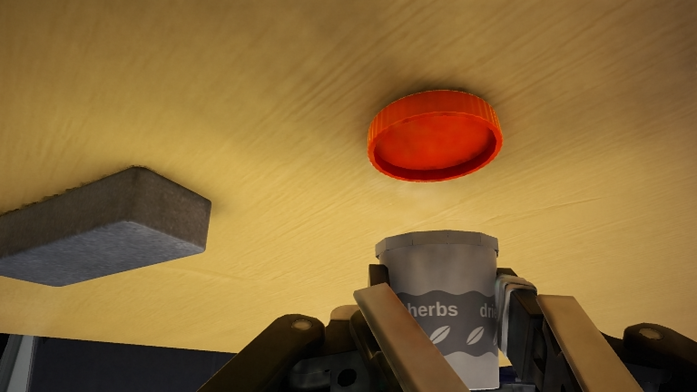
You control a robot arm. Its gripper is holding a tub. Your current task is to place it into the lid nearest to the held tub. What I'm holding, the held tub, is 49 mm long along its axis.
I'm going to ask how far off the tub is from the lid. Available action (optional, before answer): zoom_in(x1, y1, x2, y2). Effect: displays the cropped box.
zoom_in(210, 2, 600, 392)
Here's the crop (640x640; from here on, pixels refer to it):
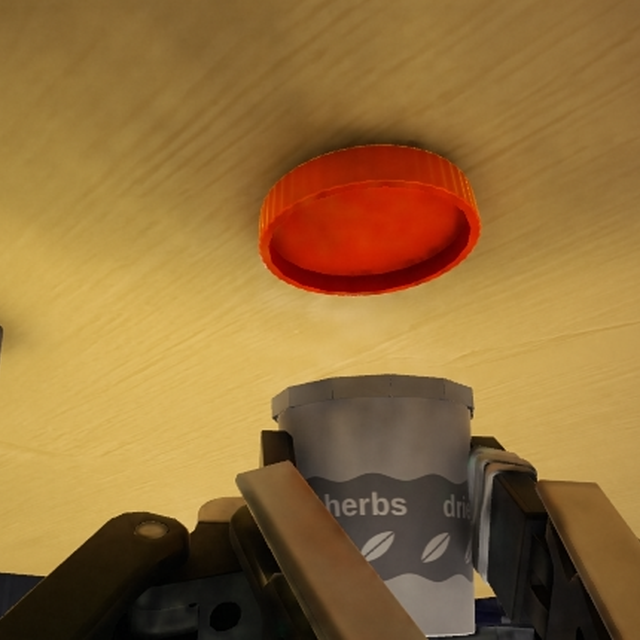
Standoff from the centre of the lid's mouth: 34.5 mm
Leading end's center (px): (371, 399)
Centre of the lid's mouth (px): (367, 245)
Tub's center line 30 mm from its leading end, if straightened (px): (383, 532)
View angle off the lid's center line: 58.9 degrees

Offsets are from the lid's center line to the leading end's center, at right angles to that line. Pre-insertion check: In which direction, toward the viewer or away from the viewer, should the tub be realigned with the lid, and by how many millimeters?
Toward the viewer, 10.6 mm

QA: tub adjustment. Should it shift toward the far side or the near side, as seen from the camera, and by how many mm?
Near side, 10.6 mm
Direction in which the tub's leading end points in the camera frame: [0.01, -0.95, 0.33]
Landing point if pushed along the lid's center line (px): (359, 268)

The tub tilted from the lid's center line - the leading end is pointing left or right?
Right

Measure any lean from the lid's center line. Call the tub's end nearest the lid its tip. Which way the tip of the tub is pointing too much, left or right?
It points too much to the right.
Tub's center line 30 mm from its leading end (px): (378, 534)

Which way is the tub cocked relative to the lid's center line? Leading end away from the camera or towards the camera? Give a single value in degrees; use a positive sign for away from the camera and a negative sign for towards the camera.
-7.0

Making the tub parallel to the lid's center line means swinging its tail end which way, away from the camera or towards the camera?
Towards
